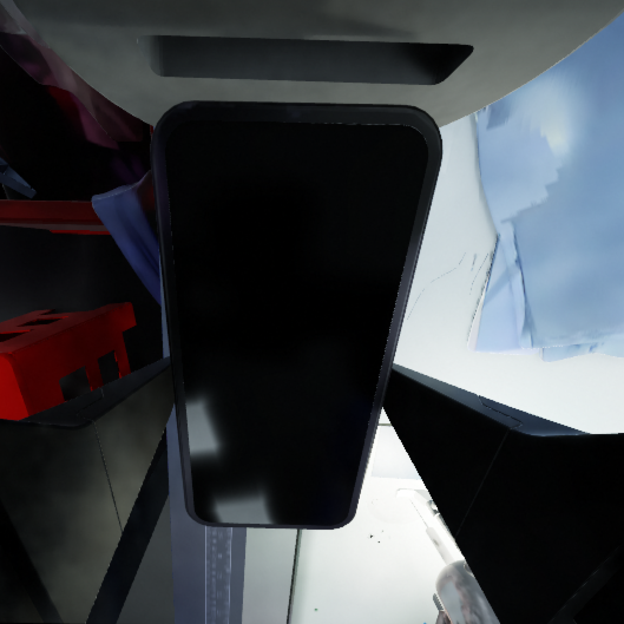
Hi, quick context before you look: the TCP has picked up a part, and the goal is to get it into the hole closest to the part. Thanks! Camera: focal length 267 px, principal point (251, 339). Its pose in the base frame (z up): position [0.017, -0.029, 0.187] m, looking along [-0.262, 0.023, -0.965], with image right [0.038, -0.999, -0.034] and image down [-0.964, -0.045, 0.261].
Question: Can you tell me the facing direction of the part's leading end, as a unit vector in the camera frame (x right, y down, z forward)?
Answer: [0.02, -0.93, -0.37]
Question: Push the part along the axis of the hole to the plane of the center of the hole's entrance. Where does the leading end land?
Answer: (300, 57)
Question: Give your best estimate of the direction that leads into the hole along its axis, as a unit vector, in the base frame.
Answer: [1.00, 0.00, 0.00]
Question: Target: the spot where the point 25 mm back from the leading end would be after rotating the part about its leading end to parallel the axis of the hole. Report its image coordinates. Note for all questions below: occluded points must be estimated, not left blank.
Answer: (290, 209)
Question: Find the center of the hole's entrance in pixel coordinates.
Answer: (300, 62)
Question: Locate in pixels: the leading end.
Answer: (297, 108)
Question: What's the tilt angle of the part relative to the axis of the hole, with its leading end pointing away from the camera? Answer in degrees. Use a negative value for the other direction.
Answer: -6
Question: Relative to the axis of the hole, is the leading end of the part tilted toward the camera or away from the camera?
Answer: toward
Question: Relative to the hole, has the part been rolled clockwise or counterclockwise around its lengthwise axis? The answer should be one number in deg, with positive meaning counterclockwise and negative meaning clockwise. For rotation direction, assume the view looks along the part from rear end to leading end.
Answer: -1
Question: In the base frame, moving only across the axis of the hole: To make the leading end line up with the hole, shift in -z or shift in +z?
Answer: -z
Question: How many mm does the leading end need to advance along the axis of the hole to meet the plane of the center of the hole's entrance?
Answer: 11 mm
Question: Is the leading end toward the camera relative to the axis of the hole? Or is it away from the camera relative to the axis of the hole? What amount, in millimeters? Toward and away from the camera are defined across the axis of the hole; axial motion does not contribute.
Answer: toward, 2 mm
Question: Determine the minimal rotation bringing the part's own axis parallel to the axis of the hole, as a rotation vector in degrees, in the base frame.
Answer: [0, 6, -1]
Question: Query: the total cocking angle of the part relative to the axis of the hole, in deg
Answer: 6°
